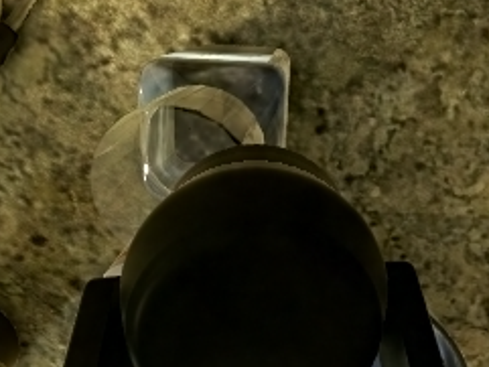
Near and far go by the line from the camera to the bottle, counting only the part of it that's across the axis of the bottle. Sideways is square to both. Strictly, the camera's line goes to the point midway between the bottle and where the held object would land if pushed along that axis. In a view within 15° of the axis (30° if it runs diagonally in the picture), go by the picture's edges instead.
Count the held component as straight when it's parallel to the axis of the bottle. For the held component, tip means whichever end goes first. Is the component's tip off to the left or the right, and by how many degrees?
The left, 4.1°

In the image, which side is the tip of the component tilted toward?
Left

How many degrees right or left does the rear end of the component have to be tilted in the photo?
4.1° left.

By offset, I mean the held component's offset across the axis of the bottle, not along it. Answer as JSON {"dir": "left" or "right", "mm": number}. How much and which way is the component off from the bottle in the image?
{"dir": "right", "mm": 24.5}

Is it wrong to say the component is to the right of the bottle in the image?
No

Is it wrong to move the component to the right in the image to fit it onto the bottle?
Yes
